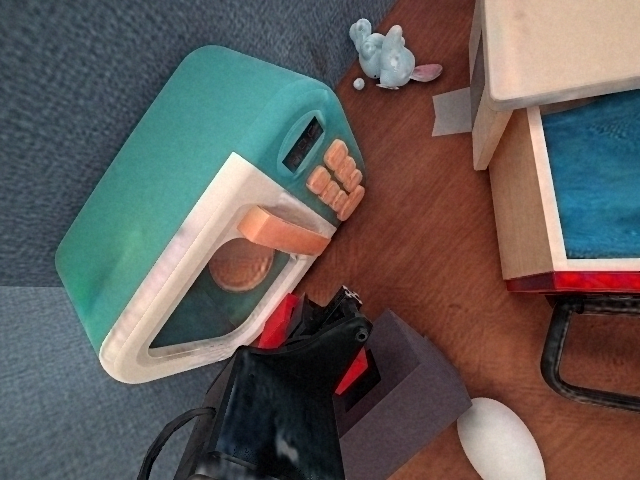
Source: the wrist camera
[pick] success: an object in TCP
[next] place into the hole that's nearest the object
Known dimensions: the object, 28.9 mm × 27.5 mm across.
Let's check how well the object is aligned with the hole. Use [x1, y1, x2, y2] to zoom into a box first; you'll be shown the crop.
[250, 260, 450, 460]
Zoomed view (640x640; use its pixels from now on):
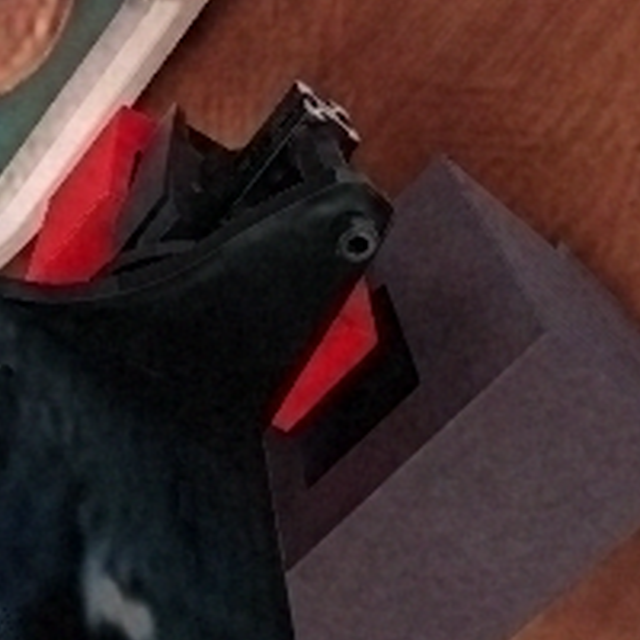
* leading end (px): [323, 330]
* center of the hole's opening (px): [348, 378]
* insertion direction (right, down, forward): [0.75, 0.64, 0.17]
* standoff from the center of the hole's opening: 5.7 mm
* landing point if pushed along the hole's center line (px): [344, 346]
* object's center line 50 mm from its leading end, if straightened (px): [136, 186]
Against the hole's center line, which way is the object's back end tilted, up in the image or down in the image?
down
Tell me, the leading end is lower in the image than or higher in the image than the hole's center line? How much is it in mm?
higher, 4.4 mm
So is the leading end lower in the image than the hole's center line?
no
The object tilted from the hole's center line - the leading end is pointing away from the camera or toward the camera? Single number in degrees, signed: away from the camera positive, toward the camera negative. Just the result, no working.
0
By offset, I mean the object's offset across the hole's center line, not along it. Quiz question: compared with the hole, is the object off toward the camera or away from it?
Away from it
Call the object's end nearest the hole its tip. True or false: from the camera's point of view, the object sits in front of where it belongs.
False
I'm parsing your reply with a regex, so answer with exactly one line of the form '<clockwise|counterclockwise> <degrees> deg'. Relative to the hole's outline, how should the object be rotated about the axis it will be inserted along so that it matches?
counterclockwise 8 deg
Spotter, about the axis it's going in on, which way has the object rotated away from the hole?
Clockwise
